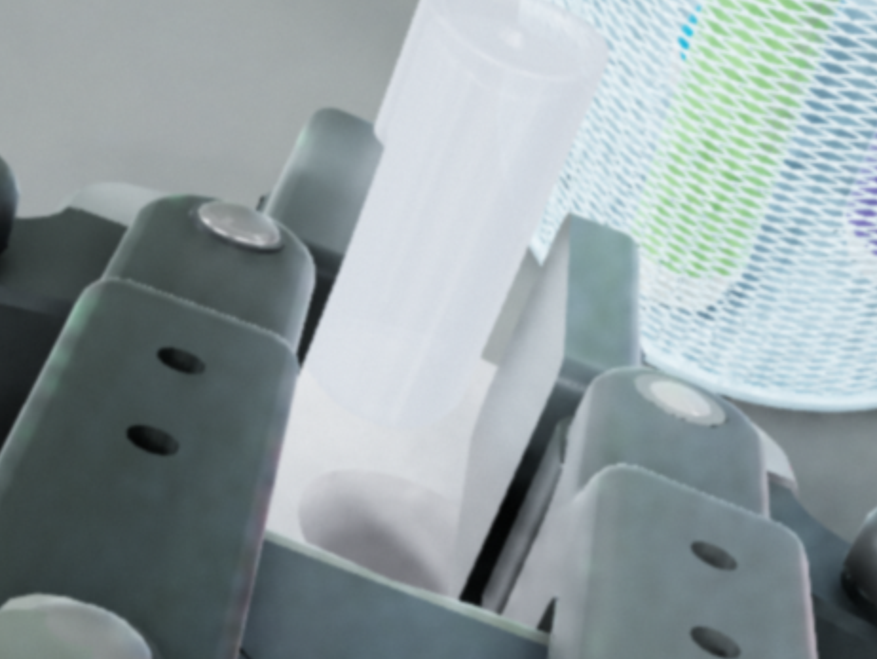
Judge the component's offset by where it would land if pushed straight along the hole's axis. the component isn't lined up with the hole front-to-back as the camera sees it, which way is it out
back, away from the camera

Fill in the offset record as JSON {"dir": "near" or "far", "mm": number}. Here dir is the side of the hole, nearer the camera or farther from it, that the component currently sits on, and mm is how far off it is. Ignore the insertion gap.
{"dir": "far", "mm": 2}

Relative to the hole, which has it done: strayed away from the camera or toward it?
away

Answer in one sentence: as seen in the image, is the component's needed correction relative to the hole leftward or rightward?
Its needed correction is rightward.

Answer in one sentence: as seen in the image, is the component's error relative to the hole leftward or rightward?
Its error is leftward.

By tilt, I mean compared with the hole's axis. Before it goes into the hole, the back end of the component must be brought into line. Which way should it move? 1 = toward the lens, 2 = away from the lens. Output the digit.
1

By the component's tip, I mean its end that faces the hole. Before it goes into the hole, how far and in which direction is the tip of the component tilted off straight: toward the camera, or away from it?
8° toward the camera

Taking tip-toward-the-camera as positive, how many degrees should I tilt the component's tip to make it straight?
-8 degrees
